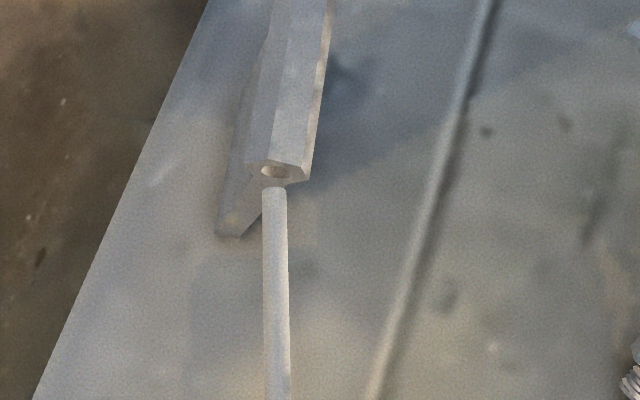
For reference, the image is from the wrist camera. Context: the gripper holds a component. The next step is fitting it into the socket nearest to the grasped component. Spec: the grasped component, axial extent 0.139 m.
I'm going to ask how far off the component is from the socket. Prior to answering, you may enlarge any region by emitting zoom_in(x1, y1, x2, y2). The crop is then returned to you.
zoom_in(60, 50, 410, 400)
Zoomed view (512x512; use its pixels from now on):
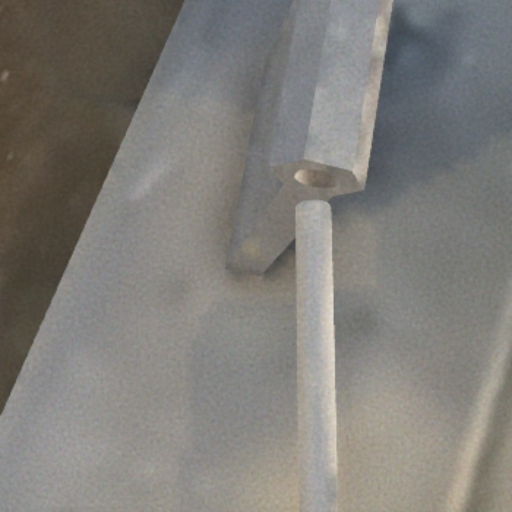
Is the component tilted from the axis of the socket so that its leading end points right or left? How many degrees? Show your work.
Leading end at (313, 204)
30 mm back along its center line: (318, 451)
If it were straight, that would be at (272, 449)
The difference has a component of 46.1 px right
At about 8.79 px/mm, that's 46.1 / 8.79 = 5.2 mm
Its back end leans asin(5.2 / 30) = 10° that way, so its leading end points left
Answer: 10° left
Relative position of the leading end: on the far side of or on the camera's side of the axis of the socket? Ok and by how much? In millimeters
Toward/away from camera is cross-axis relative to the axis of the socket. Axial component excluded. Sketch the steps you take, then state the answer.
Leading end at (313, 204), socket at (317, 178)
Gap along the axis ≈ 7.7 mm
Pushed straight in, it lands at (322, 147)
Its miss has a component of 31.4 px towards the camera
Scale that way ≈ 2.82 px/mm
Offset = 31.4 / 2.82 = 11.1 mm
Answer: 11.1 mm to the camera's side
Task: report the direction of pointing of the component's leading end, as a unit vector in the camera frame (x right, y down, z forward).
[-0.04, -0.94, 0.34]
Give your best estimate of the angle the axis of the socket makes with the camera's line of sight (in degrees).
69
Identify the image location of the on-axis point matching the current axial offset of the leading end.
(308, 231)
